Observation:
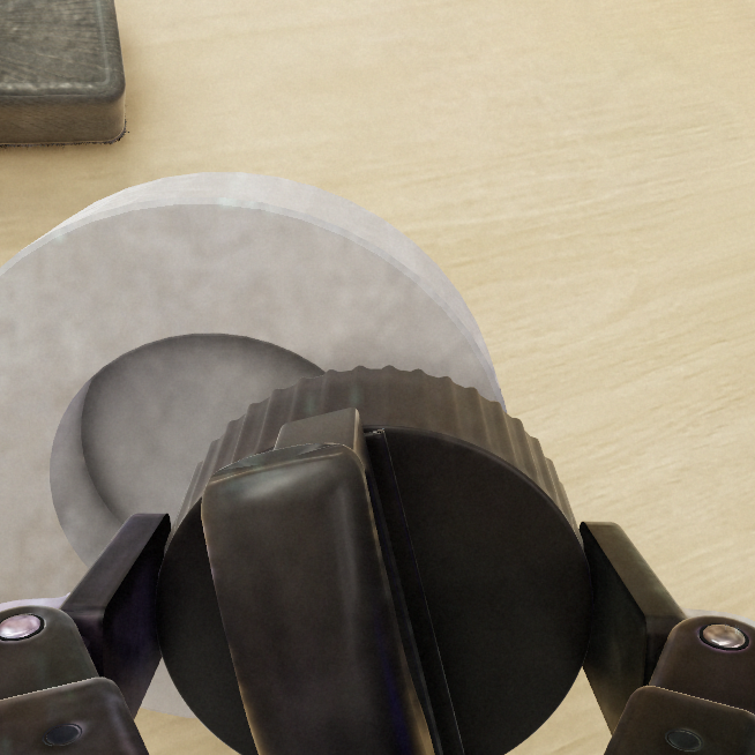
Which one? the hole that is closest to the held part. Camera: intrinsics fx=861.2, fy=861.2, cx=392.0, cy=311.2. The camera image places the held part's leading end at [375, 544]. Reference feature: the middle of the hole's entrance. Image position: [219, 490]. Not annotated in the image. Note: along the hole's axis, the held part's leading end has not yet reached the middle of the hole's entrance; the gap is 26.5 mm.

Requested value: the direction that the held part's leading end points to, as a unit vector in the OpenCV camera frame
[-0.02, -0.33, 0.94]

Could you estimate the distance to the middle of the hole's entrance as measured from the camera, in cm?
18.5 cm

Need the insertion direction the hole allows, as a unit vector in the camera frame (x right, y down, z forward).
[-0.01, -0.33, 0.94]

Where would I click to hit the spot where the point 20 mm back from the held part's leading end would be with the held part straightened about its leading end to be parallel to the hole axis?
[375, 620]

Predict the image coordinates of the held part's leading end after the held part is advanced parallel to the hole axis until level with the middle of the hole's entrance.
[376, 468]

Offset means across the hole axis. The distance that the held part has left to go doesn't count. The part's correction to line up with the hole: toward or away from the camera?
Away

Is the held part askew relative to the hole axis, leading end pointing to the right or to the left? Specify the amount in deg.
0 degrees
